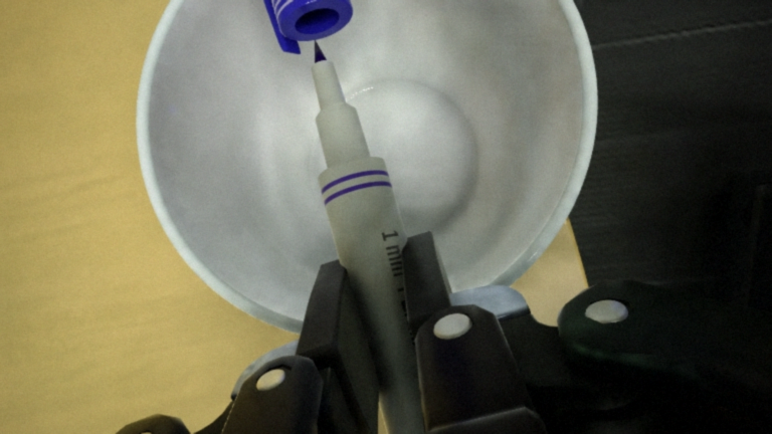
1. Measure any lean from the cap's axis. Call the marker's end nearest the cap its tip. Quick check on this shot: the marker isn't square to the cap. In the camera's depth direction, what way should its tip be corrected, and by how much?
Toward the camera, 6°
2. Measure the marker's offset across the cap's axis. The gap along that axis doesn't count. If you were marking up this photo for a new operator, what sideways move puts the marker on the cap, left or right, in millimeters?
Right, 1.8 mm
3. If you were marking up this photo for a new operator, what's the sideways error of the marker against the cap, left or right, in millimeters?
Left, 1.8 mm
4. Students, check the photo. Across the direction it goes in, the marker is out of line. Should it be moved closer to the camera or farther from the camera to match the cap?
Closer
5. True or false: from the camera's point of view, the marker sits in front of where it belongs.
False
